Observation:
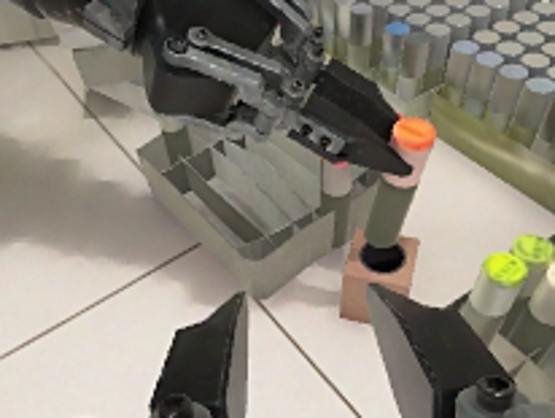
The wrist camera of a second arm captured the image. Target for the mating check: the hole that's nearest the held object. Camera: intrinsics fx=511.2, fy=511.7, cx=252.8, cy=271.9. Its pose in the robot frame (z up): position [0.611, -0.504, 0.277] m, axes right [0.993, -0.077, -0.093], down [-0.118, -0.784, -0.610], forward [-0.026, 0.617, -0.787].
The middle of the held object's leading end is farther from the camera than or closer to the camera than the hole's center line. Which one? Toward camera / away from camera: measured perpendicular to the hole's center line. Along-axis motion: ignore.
Farther

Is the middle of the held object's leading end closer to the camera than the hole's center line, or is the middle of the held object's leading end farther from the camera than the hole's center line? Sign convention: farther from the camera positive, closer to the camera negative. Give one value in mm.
12

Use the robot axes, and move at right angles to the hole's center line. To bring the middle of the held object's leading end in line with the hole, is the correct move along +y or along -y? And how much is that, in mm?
13 mm -y

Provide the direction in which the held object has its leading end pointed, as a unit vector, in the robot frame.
[-0.09, 0.07, -0.99]

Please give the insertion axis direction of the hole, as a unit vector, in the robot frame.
[0.00, 0.00, -1.00]

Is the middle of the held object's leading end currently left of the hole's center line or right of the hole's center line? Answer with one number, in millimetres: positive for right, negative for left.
-3

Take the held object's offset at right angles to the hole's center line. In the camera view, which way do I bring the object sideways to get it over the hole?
To the right

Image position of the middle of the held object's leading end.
(380, 236)

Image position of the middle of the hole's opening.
(382, 256)

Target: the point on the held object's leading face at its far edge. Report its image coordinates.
(382, 223)

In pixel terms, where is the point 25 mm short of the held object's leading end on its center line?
(389, 207)

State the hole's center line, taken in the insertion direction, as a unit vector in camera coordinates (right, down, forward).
[0.09, 0.61, 0.79]

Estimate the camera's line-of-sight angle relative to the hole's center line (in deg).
40

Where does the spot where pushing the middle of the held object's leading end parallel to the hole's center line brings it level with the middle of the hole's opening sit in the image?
(379, 239)

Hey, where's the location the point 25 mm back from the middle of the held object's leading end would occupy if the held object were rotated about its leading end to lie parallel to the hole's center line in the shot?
(384, 205)
